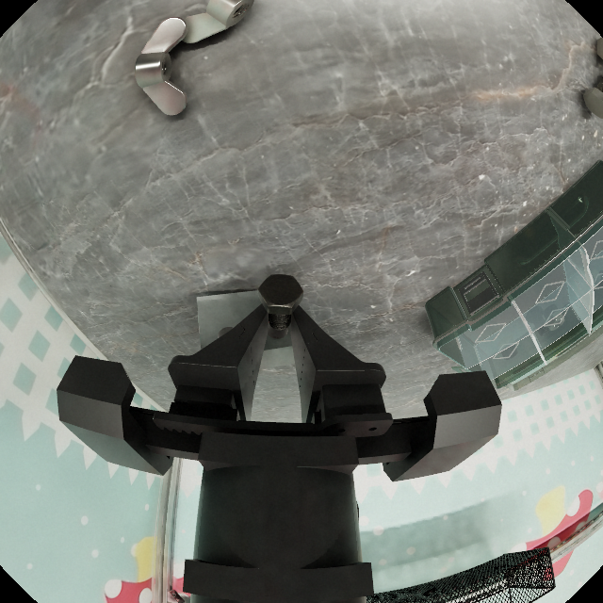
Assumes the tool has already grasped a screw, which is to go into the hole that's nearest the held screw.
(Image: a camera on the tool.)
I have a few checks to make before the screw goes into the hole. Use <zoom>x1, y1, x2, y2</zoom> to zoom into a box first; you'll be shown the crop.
<zoom>210, 230, 350, 370</zoom>
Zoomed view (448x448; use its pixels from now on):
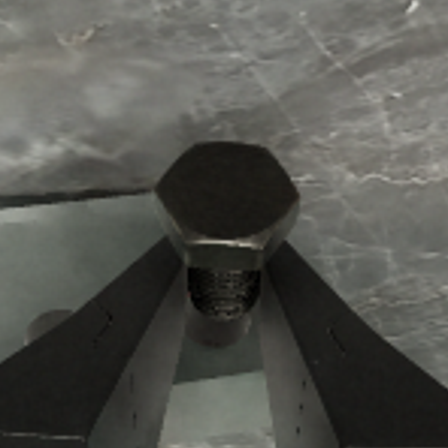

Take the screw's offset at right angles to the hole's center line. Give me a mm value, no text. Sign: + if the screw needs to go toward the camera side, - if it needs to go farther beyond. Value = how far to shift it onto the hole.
-7.8

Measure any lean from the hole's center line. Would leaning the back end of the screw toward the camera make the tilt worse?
Yes

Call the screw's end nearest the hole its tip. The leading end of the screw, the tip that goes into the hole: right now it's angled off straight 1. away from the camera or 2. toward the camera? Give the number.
1

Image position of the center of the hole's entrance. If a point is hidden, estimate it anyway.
(214, 318)

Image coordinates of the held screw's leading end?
(223, 293)

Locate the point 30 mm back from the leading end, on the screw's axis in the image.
(227, 202)

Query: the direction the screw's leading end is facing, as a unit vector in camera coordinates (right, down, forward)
[-0.08, 0.58, 0.81]

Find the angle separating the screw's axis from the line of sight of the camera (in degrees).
31°

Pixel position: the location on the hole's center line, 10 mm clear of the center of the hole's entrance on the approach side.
(219, 290)

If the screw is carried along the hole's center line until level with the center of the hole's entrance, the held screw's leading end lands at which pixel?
(214, 347)

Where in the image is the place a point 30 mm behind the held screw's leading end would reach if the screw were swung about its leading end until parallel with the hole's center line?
(243, 187)

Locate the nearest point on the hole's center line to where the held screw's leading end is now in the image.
(223, 263)

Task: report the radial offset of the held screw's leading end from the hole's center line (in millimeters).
7.9 mm
